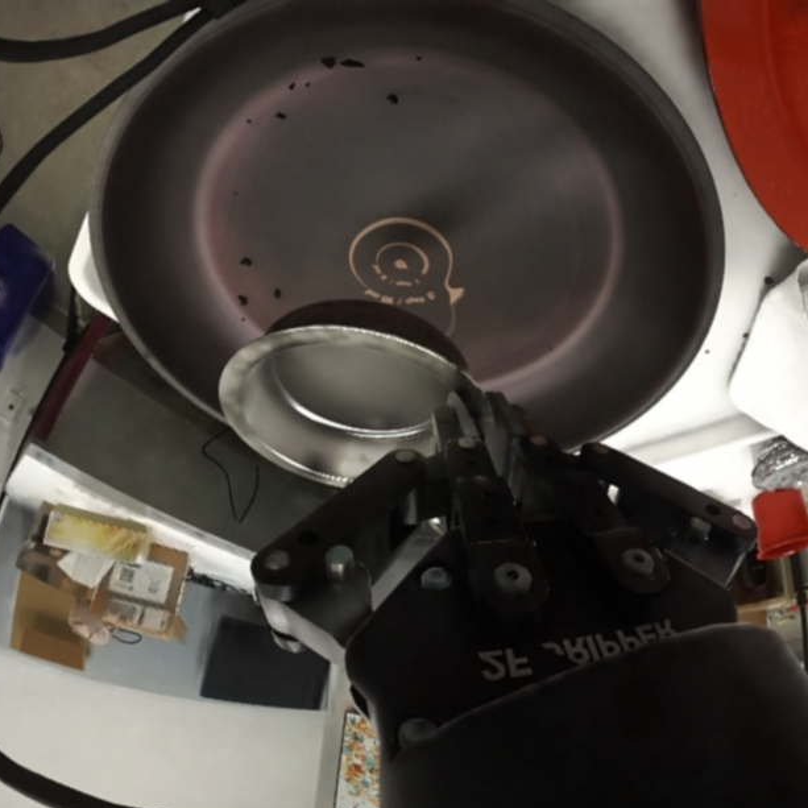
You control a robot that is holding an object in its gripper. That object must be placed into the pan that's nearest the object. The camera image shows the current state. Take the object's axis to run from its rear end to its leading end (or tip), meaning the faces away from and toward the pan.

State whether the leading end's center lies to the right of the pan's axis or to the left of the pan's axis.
left
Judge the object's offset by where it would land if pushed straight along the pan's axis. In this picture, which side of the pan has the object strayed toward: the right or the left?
It has strayed toward the left.
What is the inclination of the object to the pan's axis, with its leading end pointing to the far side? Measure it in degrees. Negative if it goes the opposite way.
3
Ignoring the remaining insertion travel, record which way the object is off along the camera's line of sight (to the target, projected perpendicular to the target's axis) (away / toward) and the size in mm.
Toward, 13.7 mm
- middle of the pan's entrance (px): (387, 338)
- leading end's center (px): (363, 377)
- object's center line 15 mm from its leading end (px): (357, 407)
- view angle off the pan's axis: 48°
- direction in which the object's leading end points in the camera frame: [0.10, -0.82, 0.57]
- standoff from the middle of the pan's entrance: 35.1 mm
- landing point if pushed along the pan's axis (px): (376, 315)
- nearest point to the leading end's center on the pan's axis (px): (376, 399)
